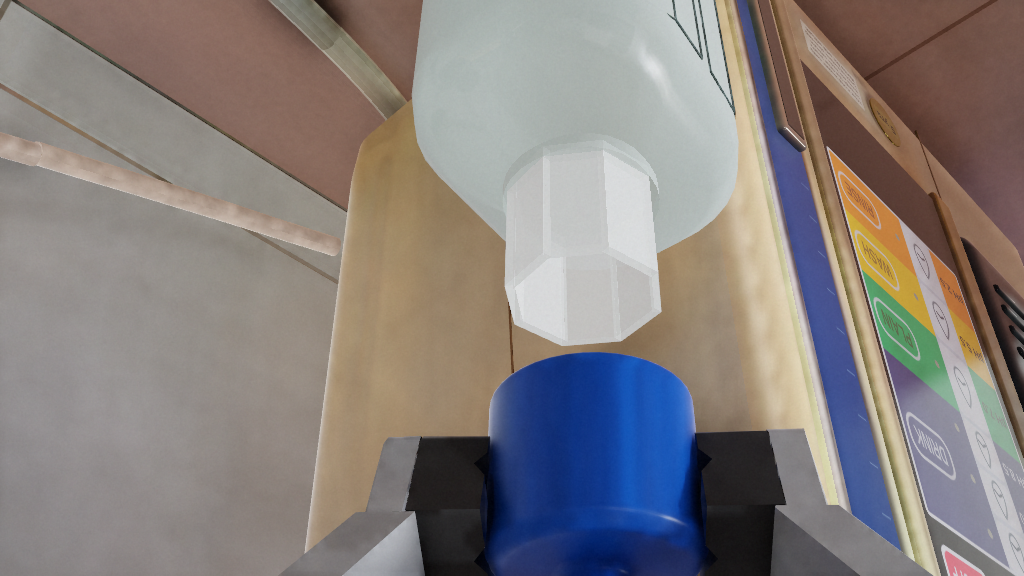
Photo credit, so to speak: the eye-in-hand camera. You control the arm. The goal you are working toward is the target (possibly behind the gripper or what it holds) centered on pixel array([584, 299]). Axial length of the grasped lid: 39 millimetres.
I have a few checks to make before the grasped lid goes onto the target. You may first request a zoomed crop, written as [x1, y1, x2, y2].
[410, 106, 880, 576]
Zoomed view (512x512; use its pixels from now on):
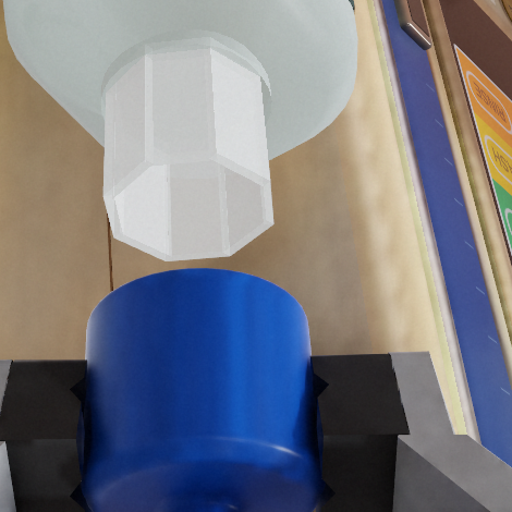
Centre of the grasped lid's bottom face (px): (196, 327)
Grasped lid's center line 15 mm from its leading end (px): (200, 431)
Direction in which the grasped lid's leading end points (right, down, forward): [0.02, -0.79, 0.62]
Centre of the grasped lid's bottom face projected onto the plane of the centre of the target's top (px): (193, 245)
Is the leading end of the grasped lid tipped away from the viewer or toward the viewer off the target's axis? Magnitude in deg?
1° toward
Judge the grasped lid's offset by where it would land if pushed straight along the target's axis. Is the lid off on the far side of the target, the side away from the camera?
Yes
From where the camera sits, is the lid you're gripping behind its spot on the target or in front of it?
Behind
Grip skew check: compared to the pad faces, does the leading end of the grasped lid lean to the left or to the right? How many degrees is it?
1° left
